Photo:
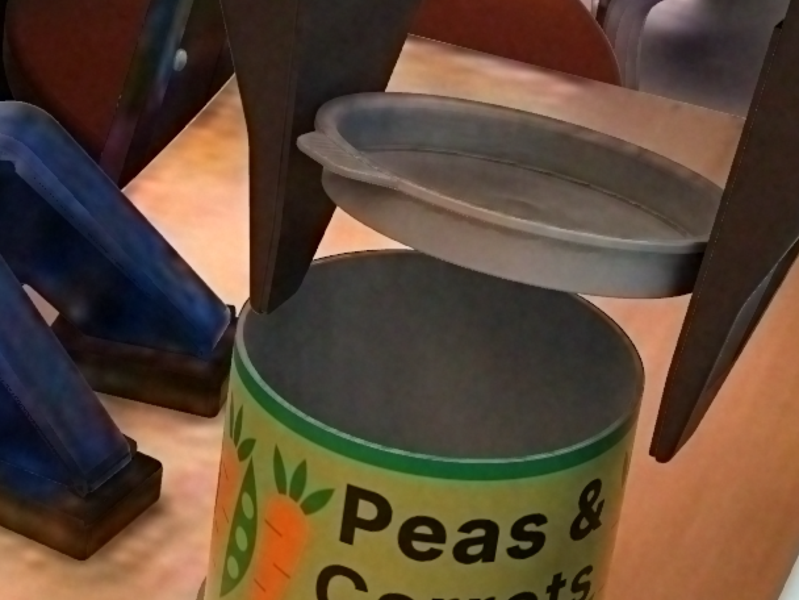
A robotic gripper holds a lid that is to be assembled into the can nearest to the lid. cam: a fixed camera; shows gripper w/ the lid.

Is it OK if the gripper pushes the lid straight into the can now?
Not yet. Tilt the lid's top 5.4° left and 12.7° closer to the camera, pivoting on its lower end. Move the lid 8 mm left and 7 mm farther from the camera. Then push it straight in.
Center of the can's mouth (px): (440, 350)
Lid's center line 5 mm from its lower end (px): (524, 194)
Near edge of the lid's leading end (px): (513, 282)
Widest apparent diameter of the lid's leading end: 402 px
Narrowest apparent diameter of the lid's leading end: 104 px
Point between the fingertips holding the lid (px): (463, 369)
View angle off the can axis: 60.0°
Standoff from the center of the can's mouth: 27 mm
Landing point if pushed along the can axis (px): (491, 381)
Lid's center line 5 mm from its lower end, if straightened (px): (520, 196)
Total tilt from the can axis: 13.8°
